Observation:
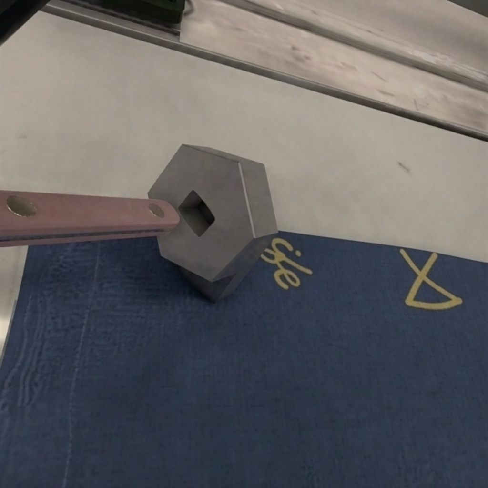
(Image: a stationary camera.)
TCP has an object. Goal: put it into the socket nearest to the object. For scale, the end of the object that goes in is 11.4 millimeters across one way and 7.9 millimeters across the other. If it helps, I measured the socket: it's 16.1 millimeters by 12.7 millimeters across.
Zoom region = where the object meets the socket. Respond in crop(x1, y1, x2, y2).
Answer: crop(60, 130, 260, 330)
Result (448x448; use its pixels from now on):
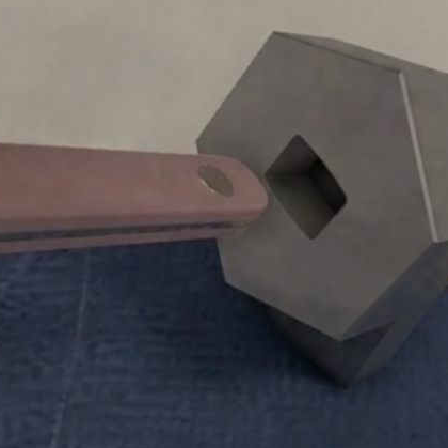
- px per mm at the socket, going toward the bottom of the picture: 5.6
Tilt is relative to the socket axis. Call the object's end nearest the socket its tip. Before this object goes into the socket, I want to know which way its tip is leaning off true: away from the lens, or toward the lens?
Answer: Away from the lens
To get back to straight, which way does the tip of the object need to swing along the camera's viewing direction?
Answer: Toward the camera
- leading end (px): (247, 195)
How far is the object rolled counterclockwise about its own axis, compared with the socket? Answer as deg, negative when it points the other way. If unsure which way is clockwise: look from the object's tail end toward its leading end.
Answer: -1.5
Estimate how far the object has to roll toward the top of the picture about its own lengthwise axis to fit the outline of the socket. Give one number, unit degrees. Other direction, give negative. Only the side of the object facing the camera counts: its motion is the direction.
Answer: 1.5
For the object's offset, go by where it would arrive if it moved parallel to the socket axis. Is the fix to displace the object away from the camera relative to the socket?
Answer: No
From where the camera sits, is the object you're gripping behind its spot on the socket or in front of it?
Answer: Behind
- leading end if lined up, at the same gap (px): (250, 193)
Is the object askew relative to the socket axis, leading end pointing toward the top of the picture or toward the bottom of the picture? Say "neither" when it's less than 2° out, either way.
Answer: down
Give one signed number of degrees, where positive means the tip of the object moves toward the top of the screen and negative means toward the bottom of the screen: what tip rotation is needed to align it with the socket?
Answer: 3.8
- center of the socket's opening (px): (304, 187)
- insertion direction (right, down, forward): [0.52, -0.14, 0.84]
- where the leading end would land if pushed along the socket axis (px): (301, 189)
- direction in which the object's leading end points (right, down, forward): [0.45, -0.07, 0.89]
